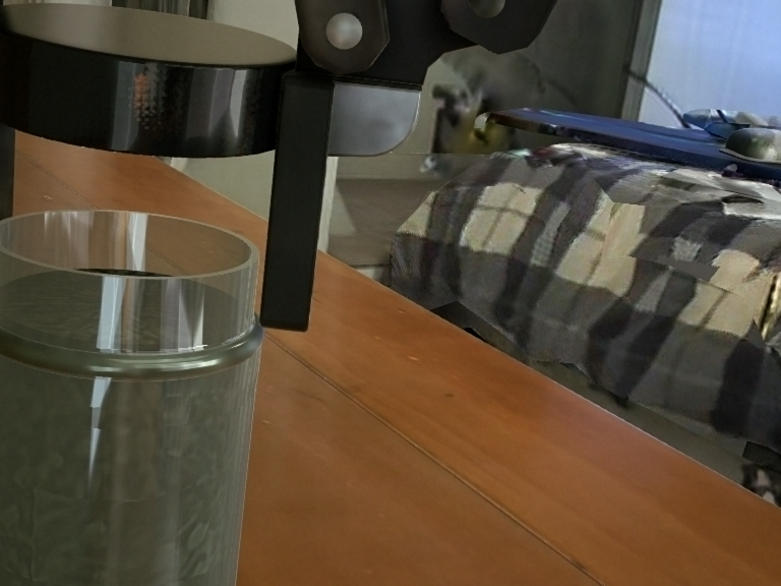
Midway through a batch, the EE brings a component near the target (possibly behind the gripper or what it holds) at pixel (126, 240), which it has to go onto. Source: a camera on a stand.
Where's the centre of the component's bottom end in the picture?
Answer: (138, 116)
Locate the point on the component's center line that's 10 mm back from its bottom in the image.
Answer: (144, 48)
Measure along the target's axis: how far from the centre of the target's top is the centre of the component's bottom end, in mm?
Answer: 18.9 mm
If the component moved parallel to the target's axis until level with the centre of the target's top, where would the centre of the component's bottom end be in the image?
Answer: (130, 242)
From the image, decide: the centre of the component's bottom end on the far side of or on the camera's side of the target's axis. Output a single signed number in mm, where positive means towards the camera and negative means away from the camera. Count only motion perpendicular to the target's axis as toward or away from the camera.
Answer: +0.6
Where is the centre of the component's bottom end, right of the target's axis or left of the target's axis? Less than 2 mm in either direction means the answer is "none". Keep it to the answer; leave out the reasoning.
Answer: none
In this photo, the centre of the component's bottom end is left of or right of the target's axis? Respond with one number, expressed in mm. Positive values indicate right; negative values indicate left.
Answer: +0.5
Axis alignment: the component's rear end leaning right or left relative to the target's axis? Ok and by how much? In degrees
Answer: 1° right
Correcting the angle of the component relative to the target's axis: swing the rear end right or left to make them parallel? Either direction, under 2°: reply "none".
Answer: none
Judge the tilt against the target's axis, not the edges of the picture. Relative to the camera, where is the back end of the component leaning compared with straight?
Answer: Toward the camera
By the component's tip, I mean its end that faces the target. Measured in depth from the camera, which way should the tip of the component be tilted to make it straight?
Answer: Toward the camera
